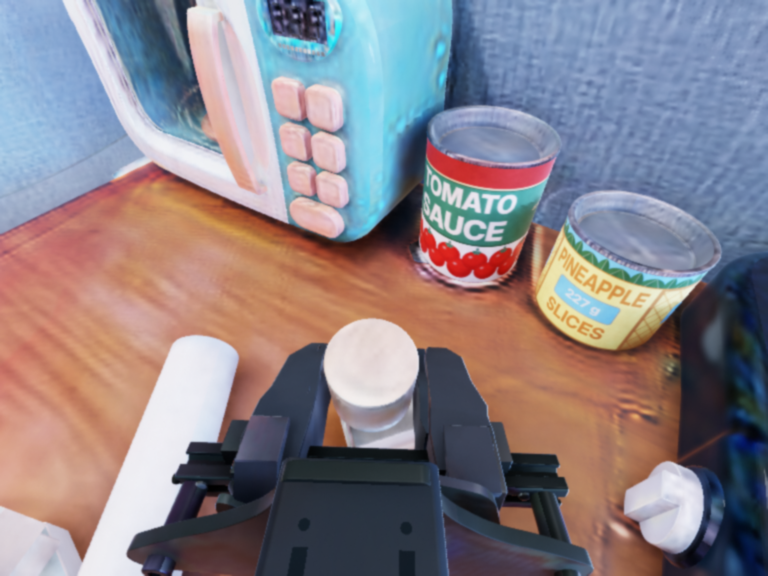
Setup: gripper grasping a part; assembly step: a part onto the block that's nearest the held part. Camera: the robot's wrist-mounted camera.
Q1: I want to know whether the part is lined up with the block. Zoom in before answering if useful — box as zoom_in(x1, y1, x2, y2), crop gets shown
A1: zoom_in(280, 330, 470, 520)
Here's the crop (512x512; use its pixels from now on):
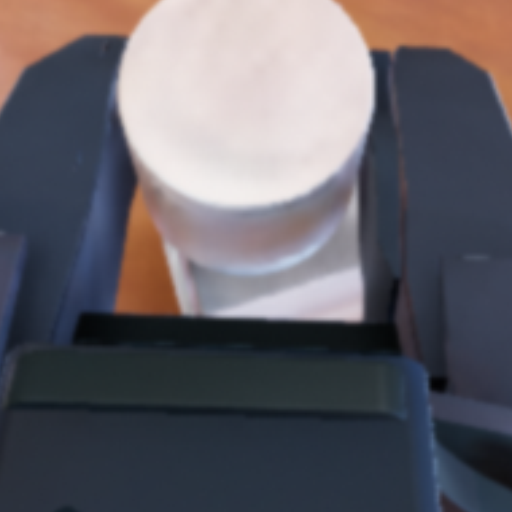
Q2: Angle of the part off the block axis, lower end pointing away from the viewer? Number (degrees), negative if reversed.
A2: 9
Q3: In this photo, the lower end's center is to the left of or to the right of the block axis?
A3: left
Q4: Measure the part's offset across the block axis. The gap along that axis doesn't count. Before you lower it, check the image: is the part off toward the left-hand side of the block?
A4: Yes
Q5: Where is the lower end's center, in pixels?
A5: (247,165)
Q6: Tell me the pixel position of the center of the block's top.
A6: (278,187)
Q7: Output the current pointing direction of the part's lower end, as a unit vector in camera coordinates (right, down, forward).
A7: [-0.02, 0.56, 0.83]
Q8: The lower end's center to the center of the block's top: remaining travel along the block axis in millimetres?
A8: 7.3 mm
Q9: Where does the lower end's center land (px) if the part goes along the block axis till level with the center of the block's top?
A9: (247,190)
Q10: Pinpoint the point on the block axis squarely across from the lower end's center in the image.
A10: (279,162)
